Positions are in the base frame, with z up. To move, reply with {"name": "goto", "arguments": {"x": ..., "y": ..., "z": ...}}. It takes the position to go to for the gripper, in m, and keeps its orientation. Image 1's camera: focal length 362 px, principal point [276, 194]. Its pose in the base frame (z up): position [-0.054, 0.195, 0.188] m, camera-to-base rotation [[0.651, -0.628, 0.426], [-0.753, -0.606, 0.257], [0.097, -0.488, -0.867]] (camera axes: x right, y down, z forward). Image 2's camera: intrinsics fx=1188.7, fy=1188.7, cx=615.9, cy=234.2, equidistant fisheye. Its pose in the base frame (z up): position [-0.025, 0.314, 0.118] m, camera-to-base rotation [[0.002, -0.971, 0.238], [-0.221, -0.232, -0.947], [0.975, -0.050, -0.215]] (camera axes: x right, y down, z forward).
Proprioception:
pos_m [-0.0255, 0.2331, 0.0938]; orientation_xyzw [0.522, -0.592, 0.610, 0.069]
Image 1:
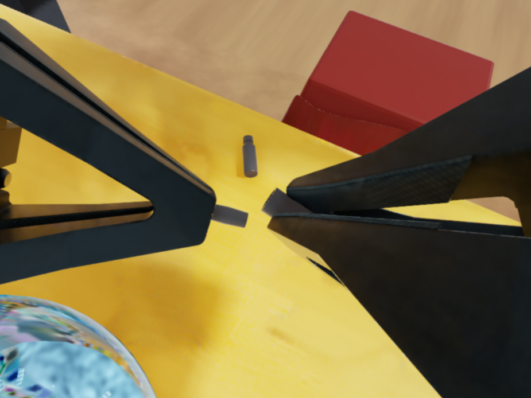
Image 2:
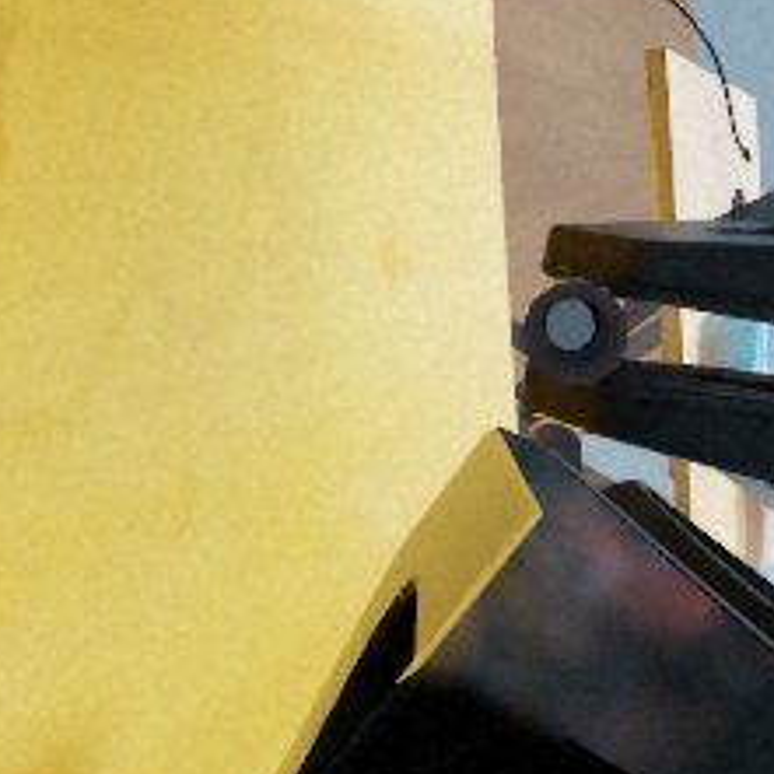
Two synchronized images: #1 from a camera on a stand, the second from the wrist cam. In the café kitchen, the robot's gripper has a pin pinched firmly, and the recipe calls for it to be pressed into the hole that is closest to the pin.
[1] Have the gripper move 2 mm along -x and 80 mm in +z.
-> {"name": "goto", "arguments": {"x": -0.0275, "y": 0.2331, "z": 0.1738}}
